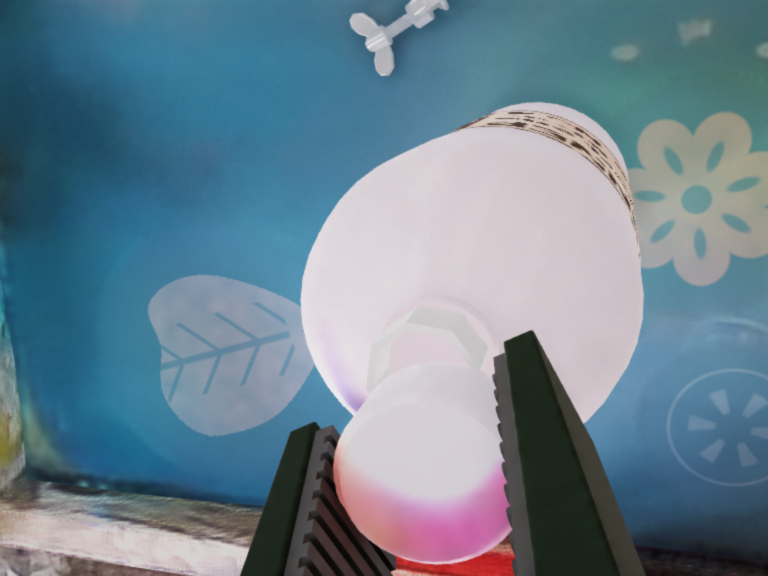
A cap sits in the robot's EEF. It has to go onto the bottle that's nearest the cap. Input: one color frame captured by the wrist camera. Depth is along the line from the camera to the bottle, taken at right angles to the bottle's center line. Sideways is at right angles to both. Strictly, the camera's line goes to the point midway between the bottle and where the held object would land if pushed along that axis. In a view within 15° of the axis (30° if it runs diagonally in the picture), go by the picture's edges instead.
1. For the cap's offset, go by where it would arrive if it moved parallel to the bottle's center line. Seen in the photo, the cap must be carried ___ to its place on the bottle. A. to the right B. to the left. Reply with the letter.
B

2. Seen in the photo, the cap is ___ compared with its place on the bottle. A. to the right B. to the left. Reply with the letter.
A

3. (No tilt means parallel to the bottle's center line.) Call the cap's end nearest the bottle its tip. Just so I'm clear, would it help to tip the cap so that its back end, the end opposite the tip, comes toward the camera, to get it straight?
No
